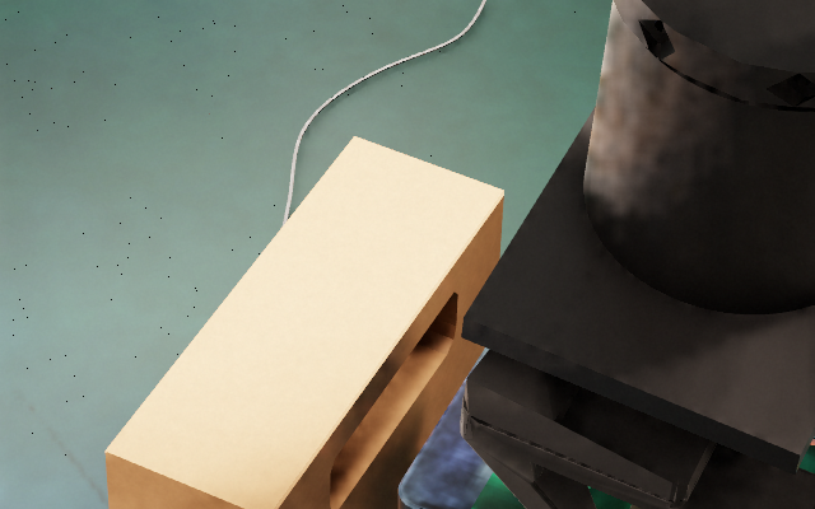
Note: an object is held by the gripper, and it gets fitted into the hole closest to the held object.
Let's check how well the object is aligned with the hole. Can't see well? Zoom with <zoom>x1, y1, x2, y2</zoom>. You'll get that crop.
<zoom>190, 109, 590, 509</zoom>
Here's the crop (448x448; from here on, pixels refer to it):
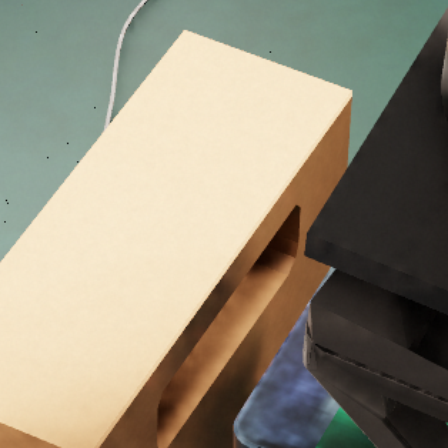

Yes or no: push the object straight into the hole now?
No. Turn the object 3.3 degrees clockwise, as seen from its rear end. Move the object 3 mm toward the camera. Then push it straight in.
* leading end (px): (287, 351)
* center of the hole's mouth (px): (230, 327)
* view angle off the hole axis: 72.8 degrees
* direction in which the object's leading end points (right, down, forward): [-0.90, -0.33, 0.30]
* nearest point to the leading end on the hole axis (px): (283, 348)
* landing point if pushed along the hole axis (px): (234, 330)
